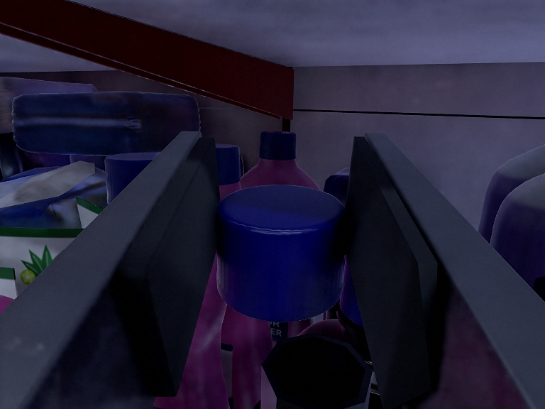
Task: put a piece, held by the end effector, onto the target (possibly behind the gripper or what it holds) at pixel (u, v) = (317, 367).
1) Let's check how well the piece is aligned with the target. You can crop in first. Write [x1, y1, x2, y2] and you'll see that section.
[140, 109, 440, 409]
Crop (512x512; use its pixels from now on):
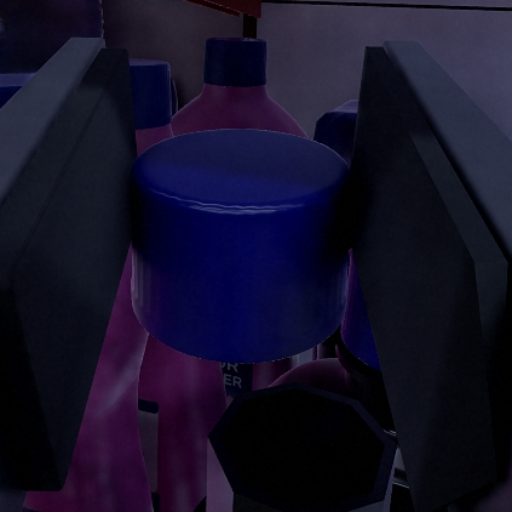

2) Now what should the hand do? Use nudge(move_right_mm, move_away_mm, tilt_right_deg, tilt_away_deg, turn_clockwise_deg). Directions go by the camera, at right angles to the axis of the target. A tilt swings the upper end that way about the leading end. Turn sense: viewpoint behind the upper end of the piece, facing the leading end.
nudge(9.1, -10.1, 0, 6, 0)
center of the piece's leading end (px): (238, 292)
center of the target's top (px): (302, 440)
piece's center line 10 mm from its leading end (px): (240, 226)
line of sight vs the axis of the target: 49°
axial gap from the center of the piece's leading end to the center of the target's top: 14 mm
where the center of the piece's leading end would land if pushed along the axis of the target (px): (235, 382)
